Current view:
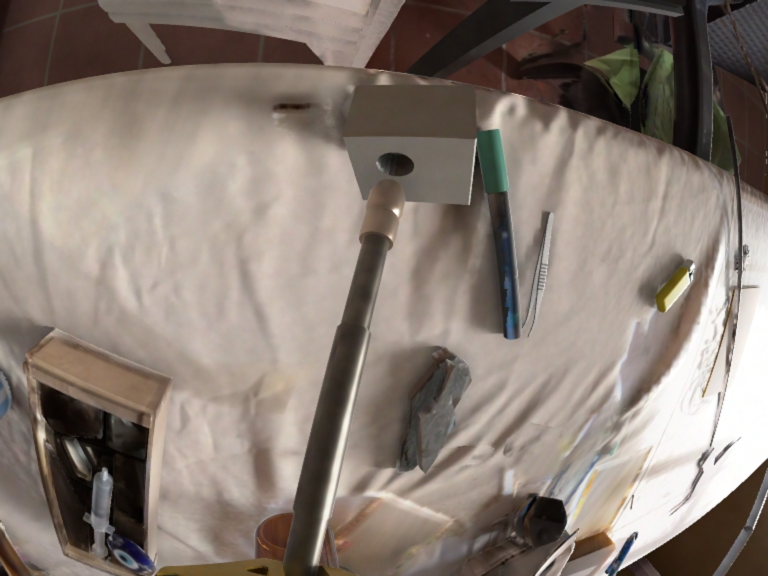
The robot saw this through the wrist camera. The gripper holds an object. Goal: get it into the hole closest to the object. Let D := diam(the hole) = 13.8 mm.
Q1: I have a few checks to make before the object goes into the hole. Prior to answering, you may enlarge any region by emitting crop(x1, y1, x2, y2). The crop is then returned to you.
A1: crop(250, 100, 460, 310)
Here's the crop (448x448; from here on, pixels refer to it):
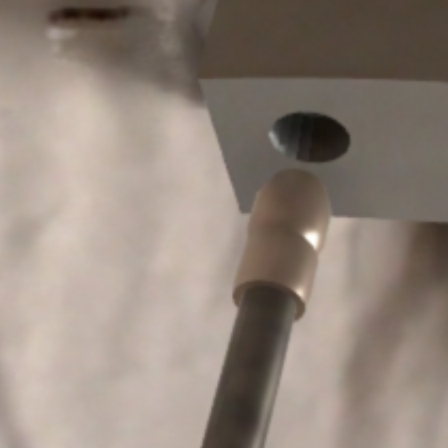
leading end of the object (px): (298, 184)
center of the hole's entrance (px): (310, 138)
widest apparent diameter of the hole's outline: 81 px
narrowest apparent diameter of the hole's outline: 50 px
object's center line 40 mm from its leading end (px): (249, 382)
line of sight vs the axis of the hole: 51 degrees
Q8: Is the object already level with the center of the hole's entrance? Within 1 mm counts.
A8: no
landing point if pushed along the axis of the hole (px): (303, 156)
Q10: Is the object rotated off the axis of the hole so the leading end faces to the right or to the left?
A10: right
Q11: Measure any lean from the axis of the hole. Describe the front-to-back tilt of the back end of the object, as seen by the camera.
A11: Leaning toward the camera
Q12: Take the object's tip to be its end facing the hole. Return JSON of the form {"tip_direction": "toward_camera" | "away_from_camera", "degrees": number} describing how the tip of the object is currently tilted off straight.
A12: {"tip_direction": "away_from_camera", "degrees": 7}
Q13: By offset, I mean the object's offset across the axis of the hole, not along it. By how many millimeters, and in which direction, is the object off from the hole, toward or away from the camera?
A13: 5.5 mm away from the camera
